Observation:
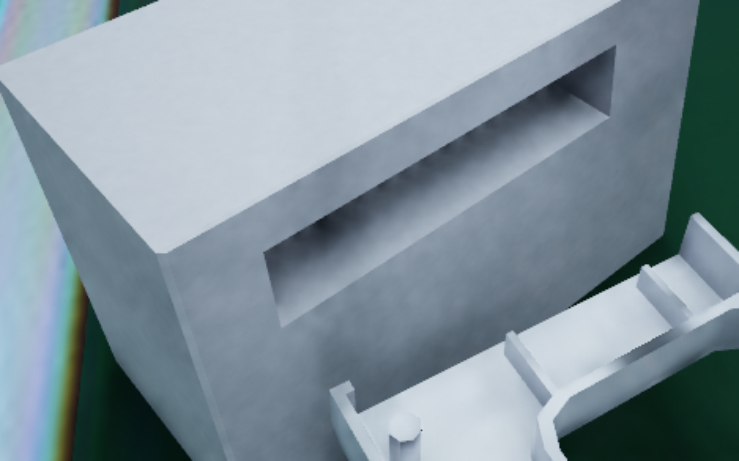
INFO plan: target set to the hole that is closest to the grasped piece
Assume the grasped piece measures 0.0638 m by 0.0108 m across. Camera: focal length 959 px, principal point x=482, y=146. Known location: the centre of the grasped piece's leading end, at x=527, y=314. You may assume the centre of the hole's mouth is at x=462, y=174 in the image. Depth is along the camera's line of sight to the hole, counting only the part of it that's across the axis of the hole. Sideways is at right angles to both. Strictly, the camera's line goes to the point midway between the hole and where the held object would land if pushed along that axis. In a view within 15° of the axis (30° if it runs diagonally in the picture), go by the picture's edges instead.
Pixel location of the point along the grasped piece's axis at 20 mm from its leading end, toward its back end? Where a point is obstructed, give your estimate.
x=610, y=420
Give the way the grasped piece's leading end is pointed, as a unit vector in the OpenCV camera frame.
[-0.53, -0.61, 0.58]
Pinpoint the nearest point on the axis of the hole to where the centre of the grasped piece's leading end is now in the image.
x=552, y=240
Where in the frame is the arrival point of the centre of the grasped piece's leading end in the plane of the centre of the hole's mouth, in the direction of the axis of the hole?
x=443, y=245
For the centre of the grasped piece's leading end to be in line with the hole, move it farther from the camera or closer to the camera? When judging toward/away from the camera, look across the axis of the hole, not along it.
closer
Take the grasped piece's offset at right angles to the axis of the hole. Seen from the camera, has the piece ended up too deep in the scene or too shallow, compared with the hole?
Too deep
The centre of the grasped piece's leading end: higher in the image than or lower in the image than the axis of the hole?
lower
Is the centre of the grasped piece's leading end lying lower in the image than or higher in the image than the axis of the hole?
lower
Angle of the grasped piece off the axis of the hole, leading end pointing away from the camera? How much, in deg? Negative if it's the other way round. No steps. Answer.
+1
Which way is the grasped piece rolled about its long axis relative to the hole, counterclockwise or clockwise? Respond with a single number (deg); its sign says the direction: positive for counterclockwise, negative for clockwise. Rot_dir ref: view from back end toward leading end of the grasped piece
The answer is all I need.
-1
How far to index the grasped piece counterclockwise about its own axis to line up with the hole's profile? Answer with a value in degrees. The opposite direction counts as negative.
+1
